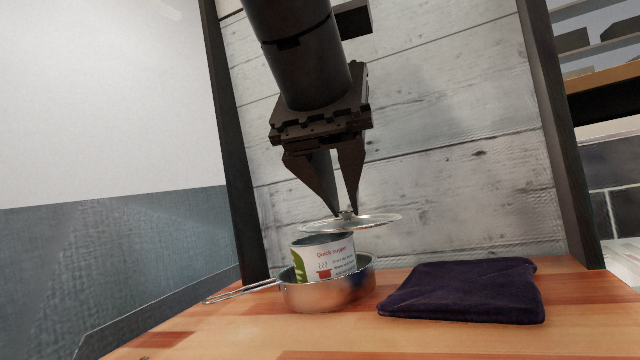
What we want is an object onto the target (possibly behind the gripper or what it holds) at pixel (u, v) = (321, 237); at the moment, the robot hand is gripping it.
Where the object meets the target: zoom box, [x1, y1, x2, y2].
[260, 110, 480, 330]
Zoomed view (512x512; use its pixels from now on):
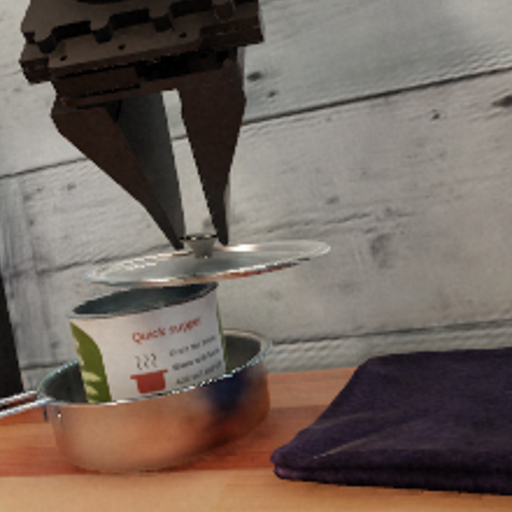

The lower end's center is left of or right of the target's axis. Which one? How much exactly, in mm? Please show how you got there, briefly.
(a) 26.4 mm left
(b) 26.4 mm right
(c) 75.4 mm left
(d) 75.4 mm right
Lower end at (205, 268), target at (144, 296)
Gap along the axis ≈ 8.6 mm
Pushed straight on, it lands at (210, 290)
Its miss has a component of 65.8 px right
Scale that way ≈ 2.49 px/mm
Offset = 65.8 / 2.49 = 26.4 mm
Answer: b

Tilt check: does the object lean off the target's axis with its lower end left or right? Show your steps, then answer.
Lower end at (205, 268)
10 mm back along its center line: (202, 243)
If it were straight, that would be at (200, 243)
The difference has a component of 1.7 px right
At about 2.56 px/mm, that's 1.7 / 2.56 = 0.7 mm
Its top leans asin(0.7 / 10) = 4° that way, so its lower end points left
Answer: Left
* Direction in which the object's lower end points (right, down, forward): [0.13, 0.99, -0.03]
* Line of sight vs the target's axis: 81 deg
